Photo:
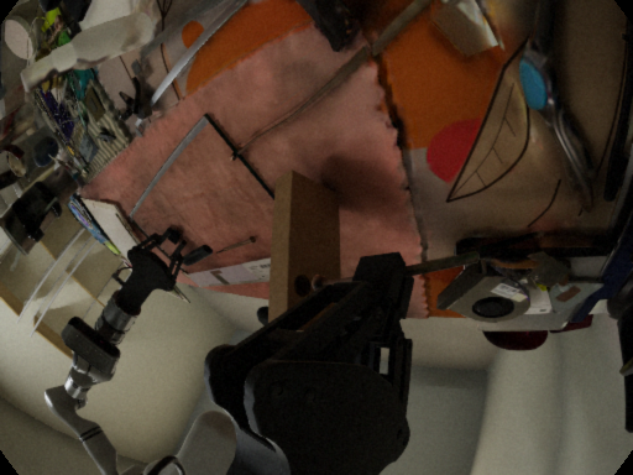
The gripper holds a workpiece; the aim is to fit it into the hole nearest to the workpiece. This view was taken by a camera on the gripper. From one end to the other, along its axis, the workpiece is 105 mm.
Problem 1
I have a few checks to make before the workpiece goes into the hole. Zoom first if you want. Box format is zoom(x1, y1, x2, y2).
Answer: zoom(240, 230, 370, 360)
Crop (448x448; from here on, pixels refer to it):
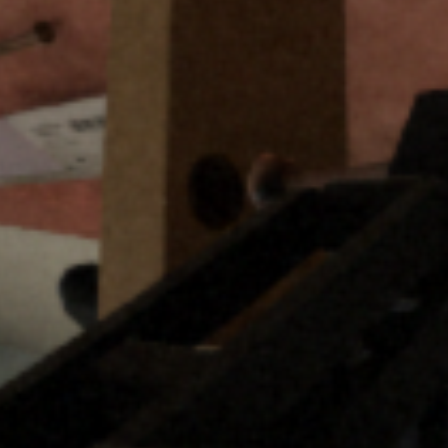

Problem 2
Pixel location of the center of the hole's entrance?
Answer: [216, 191]

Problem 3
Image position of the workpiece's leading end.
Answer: [263, 187]

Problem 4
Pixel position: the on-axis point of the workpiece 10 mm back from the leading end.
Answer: [319, 178]

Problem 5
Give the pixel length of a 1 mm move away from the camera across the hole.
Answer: 4.4

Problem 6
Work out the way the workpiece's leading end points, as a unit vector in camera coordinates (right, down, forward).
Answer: [-0.78, 0.24, 0.59]

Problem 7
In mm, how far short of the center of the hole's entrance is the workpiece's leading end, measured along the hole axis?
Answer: 18 mm

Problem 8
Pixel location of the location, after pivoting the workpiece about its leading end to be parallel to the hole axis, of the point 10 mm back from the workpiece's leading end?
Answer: [316, 180]

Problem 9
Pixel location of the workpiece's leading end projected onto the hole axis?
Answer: [297, 181]

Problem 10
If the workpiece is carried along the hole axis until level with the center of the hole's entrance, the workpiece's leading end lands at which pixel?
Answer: [182, 198]

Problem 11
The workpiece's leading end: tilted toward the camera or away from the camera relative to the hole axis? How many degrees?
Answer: 5° toward

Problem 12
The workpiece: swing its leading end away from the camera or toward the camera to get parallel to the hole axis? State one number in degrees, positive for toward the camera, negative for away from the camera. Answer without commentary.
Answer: -5

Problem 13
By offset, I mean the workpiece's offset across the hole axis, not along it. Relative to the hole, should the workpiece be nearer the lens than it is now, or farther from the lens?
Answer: Farther

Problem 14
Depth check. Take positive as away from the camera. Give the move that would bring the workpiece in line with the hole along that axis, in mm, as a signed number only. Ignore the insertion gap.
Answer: +8
